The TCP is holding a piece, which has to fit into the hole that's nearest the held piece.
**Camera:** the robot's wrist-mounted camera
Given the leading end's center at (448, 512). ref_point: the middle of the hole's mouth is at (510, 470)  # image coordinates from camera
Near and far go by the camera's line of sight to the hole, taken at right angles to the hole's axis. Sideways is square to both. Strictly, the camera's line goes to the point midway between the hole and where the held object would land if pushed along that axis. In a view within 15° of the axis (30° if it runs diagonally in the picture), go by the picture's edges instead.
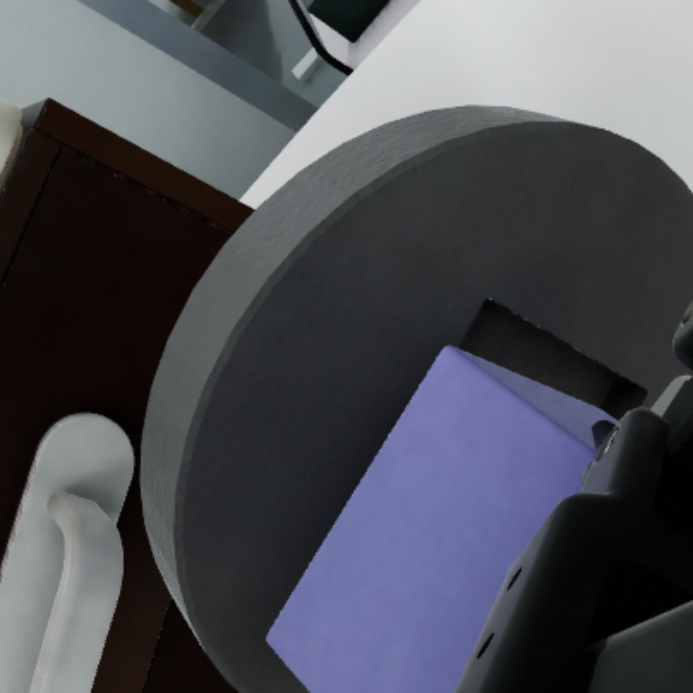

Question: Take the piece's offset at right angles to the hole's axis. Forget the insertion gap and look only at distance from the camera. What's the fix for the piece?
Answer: Move it away from the camera.
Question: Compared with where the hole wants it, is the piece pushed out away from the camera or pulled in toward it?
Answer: Pulled in
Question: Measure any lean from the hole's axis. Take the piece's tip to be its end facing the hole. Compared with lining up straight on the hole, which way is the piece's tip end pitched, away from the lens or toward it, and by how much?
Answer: Toward the lens, 14°
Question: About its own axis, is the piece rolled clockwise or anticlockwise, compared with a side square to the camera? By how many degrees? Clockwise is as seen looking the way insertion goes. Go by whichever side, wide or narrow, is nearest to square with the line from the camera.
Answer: 18 degrees anticlockwise
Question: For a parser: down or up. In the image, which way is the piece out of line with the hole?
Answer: down
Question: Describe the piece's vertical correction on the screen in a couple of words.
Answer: Move it up
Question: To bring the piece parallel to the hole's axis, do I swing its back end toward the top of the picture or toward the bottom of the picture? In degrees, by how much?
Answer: 1 degree up
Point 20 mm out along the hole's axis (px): (570, 514)
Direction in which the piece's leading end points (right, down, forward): [-0.70, -0.48, 0.52]
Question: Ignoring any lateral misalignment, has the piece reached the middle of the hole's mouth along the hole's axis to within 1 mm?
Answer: No
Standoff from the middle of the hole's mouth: 15.1 mm
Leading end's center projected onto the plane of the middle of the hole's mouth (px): (405, 475)
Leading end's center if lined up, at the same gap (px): (555, 502)
